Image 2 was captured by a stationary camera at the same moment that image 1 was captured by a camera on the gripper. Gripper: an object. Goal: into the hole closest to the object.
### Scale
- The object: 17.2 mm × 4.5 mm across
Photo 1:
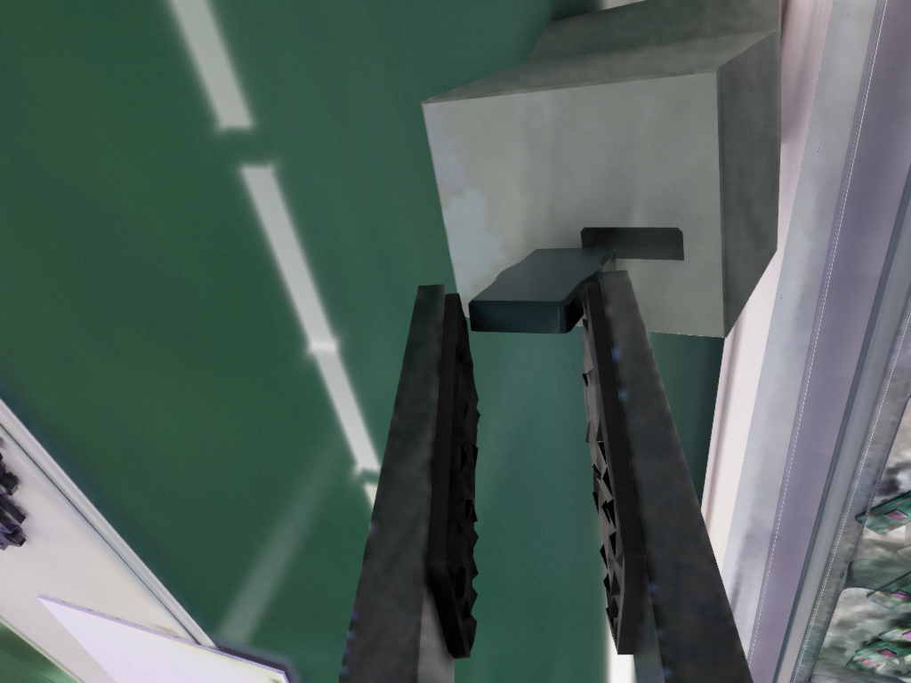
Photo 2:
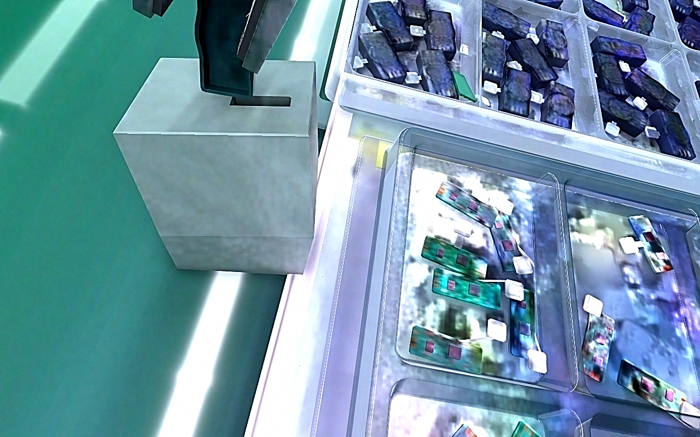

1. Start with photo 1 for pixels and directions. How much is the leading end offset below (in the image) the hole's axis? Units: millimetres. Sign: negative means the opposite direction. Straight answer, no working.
3.7

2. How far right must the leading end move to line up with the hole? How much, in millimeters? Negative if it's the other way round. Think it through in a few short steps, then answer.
Leading end at (575, 259), hole at (630, 243)
Gap along the axis ≈ 3.8 mm
Pushed straight in, it lands at (583, 252)
Its miss has a component of 45.9 px left
Scale that way ≈ 5.39 px/mm
Offset = 45.9 / 5.39 = 8.5 mm
Answer: 8.5

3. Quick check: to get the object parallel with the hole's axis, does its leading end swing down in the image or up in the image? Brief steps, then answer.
Leading end at (575, 259)
30 mm back along its center line: (521, 310)
If it were straight, that would be at (495, 331)
The difference has a component of 25.7 px up in the image
At about 5.9 px/mm, that's 25.7 / 5.9 = 4.4 mm
Its back end leans asin(4.4 / 30) = 8° that way, so its leading end points down in the image
Answer: up

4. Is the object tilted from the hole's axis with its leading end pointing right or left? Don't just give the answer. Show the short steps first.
Leading end at (575, 259)
30 mm back along its center line: (521, 310)
If it were straight, that would be at (495, 331)
The difference has a component of 24.8 px right
At about 6.25 px/mm, that's 24.8 / 6.25 = 4.0 mm
Its back end leans asin(4.0 / 30) = 8° that way, so its leading end points left
Answer: left
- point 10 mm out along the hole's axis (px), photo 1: (609, 263)
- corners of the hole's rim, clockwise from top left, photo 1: (579, 227), (682, 227), (684, 260), (583, 257)
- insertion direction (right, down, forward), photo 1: [0.52, -0.44, 0.73]
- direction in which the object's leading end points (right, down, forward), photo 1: [0.40, -0.34, 0.85]
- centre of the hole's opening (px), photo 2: (261, 100)
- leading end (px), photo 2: (228, 92)
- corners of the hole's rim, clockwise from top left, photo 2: (232, 95), (291, 96), (290, 106), (229, 105)
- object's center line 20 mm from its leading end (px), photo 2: (228, 23)
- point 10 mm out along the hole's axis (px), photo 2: (256, 70)
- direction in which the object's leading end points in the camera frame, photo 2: [-0.19, 0.75, 0.63]
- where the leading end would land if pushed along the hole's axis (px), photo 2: (230, 103)
